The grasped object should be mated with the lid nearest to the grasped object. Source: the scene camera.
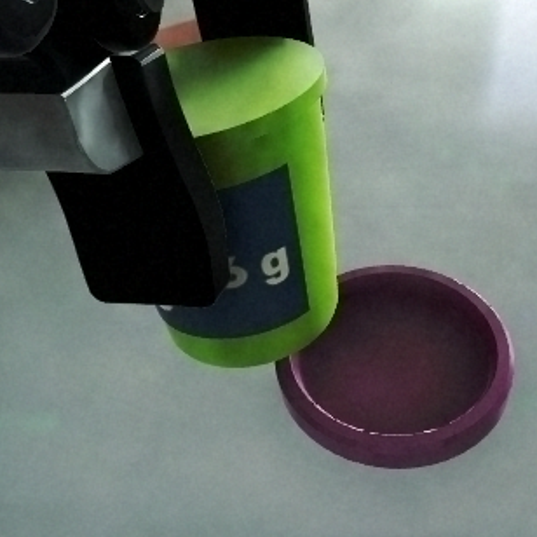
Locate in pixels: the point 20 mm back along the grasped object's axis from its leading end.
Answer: (231, 225)

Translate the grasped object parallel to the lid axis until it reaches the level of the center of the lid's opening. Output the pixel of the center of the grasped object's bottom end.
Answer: (257, 326)

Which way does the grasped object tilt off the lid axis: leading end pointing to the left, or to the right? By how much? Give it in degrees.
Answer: 4 degrees right

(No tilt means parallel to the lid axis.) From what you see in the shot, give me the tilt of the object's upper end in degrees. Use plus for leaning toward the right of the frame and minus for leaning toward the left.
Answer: -4°

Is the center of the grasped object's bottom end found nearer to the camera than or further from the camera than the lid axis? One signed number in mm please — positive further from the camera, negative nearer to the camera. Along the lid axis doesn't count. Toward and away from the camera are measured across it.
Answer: 9.4

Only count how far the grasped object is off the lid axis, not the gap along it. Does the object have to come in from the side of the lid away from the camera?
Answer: Yes

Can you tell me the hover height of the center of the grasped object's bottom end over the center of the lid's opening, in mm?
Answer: 4.9

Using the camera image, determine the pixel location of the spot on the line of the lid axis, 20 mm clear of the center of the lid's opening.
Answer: (392, 272)

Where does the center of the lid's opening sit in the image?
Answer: (392, 345)

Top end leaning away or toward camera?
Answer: away

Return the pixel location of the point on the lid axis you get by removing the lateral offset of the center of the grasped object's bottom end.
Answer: (392, 329)

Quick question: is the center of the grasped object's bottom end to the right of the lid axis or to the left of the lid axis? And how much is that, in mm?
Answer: 27.5 mm left

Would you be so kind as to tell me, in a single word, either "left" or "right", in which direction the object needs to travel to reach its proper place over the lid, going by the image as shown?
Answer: right

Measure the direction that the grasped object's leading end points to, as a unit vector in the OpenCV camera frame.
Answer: [0.16, 0.76, 0.64]

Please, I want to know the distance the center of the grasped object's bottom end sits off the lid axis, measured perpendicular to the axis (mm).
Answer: 29.0
